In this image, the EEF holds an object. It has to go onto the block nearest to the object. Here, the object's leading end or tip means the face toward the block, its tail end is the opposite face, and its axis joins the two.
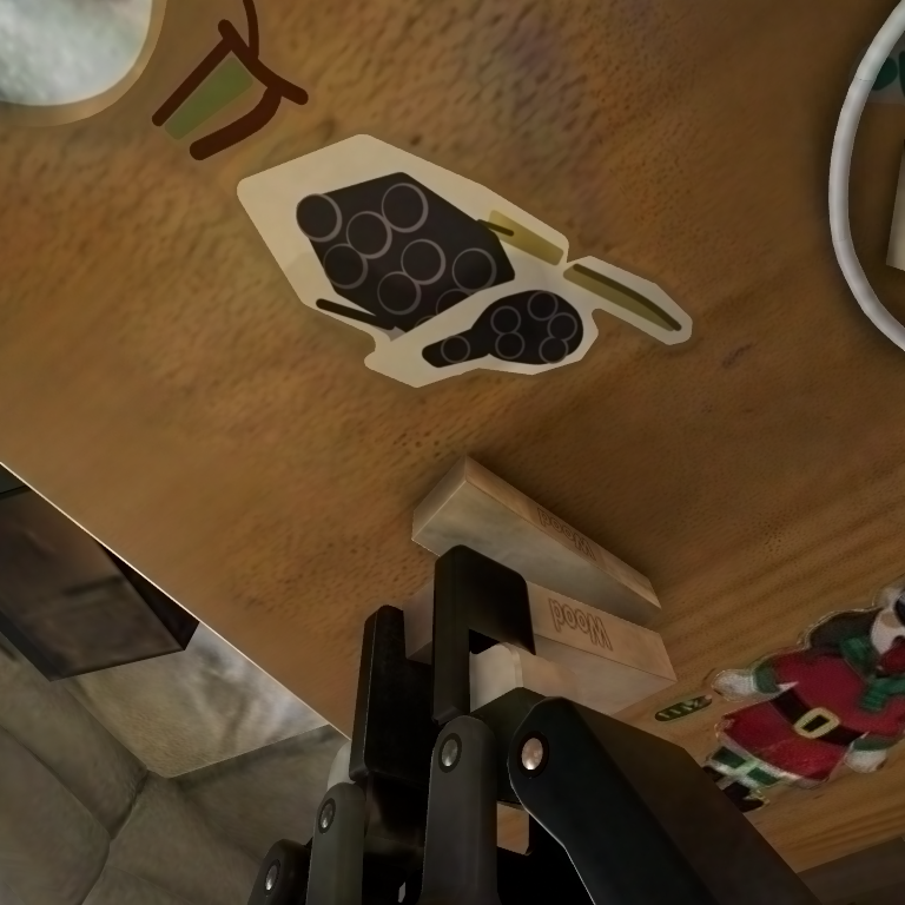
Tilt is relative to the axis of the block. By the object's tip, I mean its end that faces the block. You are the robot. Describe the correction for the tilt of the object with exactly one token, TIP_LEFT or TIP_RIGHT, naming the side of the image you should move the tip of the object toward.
TIP_RIGHT
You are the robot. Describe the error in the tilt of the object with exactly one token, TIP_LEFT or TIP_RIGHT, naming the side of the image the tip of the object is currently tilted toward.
TIP_LEFT
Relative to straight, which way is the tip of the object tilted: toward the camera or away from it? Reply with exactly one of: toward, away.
toward
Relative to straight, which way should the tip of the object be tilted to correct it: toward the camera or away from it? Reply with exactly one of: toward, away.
away
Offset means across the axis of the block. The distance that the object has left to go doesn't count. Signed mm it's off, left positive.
2.7 mm
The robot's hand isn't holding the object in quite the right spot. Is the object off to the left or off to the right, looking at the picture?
It's off to the left.
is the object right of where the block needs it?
no
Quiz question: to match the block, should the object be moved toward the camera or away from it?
Toward it
